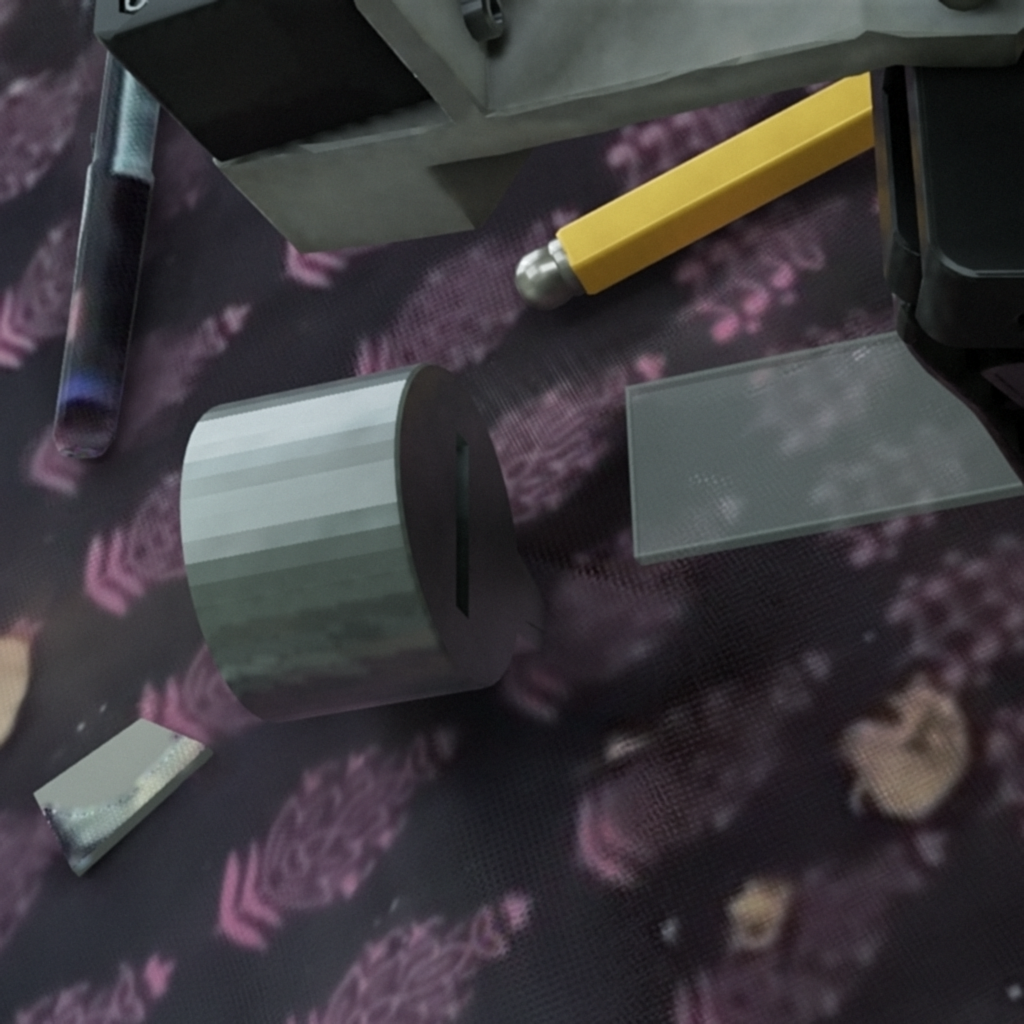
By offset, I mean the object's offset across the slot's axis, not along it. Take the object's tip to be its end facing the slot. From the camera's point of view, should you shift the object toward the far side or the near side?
The far side

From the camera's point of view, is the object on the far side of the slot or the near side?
The near side

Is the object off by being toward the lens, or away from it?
Toward the lens, 3 mm.

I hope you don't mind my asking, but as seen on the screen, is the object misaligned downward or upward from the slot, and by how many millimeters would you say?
Upward, 2 mm
